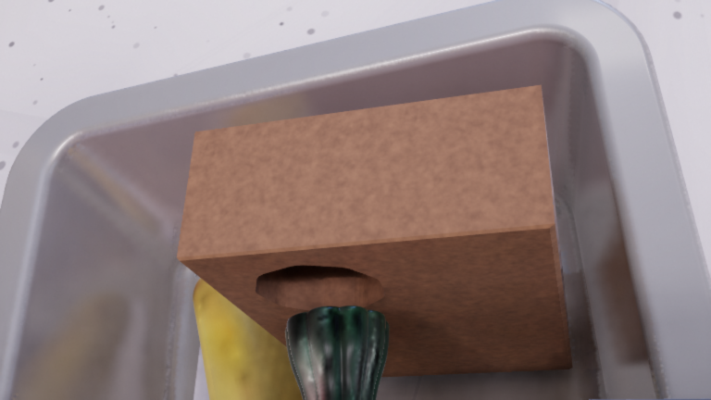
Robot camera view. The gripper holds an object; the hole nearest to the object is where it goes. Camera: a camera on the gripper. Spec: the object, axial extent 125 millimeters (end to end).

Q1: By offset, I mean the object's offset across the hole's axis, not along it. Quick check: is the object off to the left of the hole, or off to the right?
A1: It's off to the right.
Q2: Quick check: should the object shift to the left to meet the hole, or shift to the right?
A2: It should shift to the left.
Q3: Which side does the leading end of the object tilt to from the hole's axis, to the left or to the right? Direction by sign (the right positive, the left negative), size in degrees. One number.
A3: -1
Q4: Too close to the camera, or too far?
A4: Too far.
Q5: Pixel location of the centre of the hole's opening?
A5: [319, 290]
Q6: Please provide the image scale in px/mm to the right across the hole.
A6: 4.5
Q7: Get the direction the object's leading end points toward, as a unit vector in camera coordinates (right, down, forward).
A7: [0.02, -0.89, 0.46]
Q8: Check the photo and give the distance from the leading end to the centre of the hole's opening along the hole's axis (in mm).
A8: 5.7 mm
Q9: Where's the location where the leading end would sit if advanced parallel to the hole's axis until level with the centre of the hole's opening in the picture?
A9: [339, 294]
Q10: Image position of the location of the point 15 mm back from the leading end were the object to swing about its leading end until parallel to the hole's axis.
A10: [335, 386]
